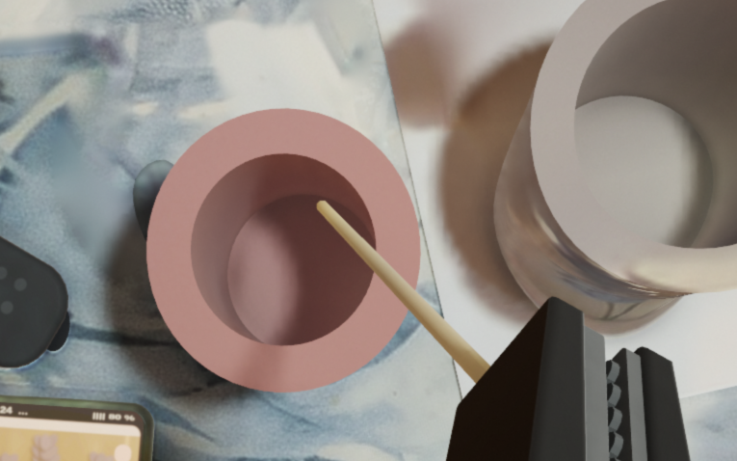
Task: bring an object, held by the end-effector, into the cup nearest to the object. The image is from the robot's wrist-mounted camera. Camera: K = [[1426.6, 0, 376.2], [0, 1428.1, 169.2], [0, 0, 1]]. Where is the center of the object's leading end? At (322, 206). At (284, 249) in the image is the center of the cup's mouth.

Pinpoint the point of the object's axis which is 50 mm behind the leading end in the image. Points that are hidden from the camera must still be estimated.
(347, 232)
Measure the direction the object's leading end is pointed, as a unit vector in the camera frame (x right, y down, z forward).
[-0.15, -0.10, 0.98]
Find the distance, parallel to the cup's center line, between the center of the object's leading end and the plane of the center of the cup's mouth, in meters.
Can't tell exactly from nearly end-on: probably 0.008 to 0.050 m. A look from the side would help.
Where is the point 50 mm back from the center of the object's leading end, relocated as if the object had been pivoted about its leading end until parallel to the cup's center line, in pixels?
(313, 190)
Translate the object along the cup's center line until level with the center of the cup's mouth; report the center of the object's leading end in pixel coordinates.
(325, 212)
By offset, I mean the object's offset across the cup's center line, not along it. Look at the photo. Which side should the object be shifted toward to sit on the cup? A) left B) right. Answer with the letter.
A
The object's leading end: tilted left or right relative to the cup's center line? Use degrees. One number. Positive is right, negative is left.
-9
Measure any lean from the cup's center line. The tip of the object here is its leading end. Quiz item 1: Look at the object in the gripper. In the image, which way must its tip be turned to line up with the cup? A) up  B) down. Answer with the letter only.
B
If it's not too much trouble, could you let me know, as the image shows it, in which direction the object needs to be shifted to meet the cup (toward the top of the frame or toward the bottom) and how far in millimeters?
Toward the bottom of the frame, 10 mm
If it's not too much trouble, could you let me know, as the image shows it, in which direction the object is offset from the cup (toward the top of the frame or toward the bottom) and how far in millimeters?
Toward the top of the frame, 10 mm
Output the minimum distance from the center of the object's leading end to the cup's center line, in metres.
0.016 m
